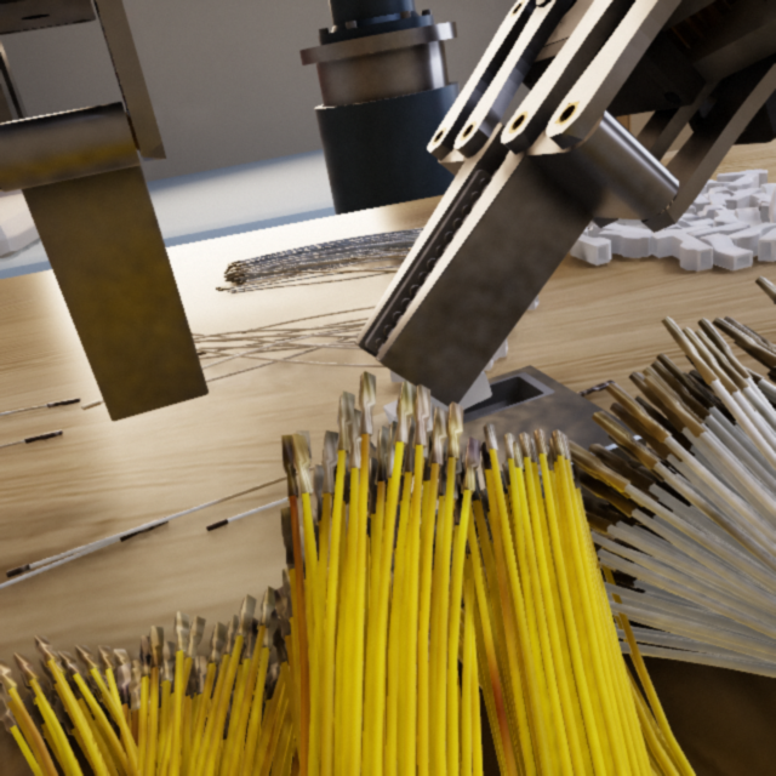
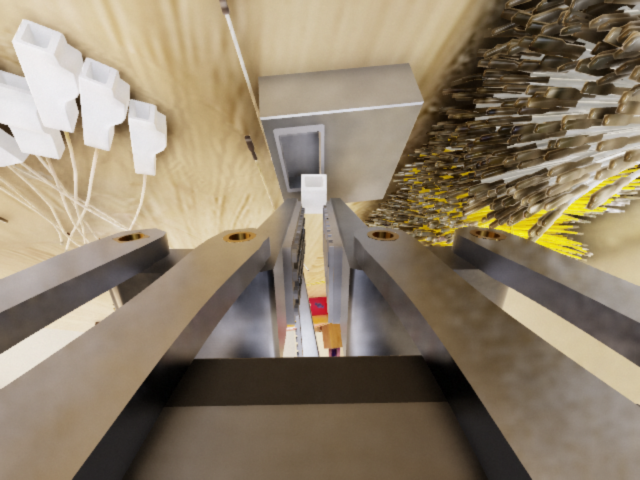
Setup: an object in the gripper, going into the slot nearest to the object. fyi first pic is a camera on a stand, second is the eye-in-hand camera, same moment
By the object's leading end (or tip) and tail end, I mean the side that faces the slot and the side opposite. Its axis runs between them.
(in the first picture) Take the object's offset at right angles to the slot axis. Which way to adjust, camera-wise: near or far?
Far.

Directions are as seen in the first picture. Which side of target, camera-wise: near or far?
Near.

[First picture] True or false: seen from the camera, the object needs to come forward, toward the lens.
False

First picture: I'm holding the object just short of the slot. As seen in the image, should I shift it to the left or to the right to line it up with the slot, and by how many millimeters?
To the right, 11.2 mm

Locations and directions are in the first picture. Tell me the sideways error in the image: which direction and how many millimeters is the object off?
Left, 11.2 mm

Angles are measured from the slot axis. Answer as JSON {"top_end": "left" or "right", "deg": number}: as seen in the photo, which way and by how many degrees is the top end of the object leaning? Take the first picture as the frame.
{"top_end": "left", "deg": 10}

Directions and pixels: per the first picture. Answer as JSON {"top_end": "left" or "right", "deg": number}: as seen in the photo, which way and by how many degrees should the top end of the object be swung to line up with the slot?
{"top_end": "right", "deg": 10}

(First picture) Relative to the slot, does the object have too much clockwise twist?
Yes.

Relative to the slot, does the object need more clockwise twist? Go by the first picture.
No.

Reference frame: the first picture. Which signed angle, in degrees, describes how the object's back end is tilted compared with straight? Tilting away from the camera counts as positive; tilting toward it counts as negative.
+3°

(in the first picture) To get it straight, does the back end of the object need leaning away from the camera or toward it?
Toward the camera

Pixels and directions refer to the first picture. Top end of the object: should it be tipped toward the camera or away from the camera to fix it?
toward
